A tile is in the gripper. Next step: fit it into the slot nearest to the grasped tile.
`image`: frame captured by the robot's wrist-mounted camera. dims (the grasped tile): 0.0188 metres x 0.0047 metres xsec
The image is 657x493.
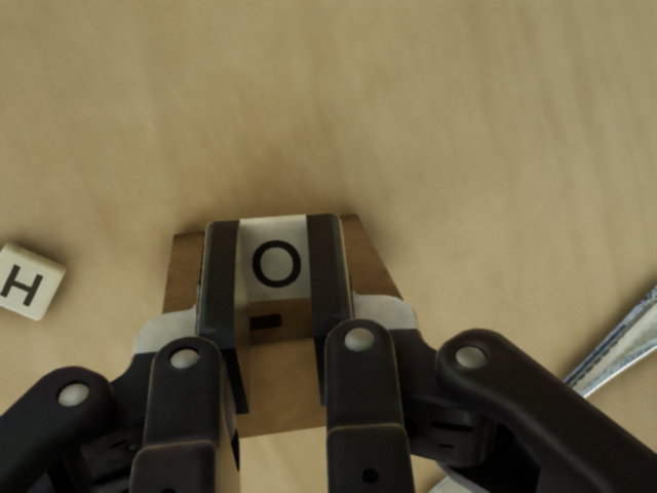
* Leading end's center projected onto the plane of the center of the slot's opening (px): (282,316)
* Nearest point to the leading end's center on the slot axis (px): (234,304)
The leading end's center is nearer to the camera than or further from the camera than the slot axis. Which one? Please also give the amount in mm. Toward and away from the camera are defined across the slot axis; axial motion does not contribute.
1.4 mm further
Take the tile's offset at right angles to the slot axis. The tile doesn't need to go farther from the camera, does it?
No, it doesn't.
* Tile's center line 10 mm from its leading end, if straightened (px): (275,256)
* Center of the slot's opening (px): (237,325)
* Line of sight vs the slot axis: 63°
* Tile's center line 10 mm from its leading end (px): (275,256)
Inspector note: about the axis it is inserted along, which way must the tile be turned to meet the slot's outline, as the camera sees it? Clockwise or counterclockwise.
counterclockwise
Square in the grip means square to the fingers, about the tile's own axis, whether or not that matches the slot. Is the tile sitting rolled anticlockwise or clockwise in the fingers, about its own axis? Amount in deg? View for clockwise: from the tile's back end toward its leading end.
1° clockwise
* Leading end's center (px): (280,296)
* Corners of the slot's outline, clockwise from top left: (192,324), (280,313), (283,326), (191,338)
